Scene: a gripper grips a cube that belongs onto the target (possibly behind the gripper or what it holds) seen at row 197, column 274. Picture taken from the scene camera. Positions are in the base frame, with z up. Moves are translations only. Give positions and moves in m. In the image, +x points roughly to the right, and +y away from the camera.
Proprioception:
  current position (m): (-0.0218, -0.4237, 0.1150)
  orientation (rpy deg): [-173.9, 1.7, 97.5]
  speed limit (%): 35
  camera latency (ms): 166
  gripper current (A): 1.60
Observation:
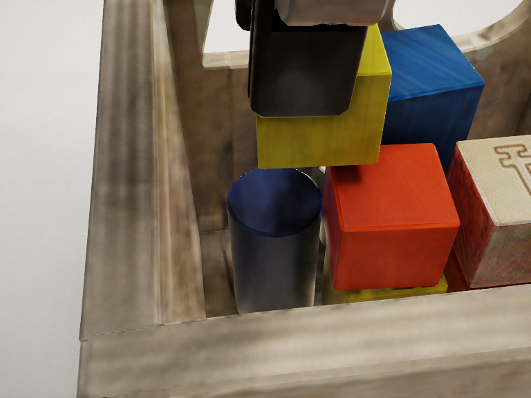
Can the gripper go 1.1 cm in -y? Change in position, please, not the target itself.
(0.0000, -0.0110, 0.0000)
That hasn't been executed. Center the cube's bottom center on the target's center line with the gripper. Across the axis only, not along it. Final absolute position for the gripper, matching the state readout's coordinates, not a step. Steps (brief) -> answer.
Now at (-0.0218, -0.4237, 0.1150)
Move by (-0.0099, 0.0036, 0.0000)
x: -0.0218 - 0.0099 = -0.0317
y: -0.4237 + 0.0036 = -0.4201
z: 0.1150 + 0.0000 = 0.1150
=> (-0.0317, -0.4201, 0.1150)
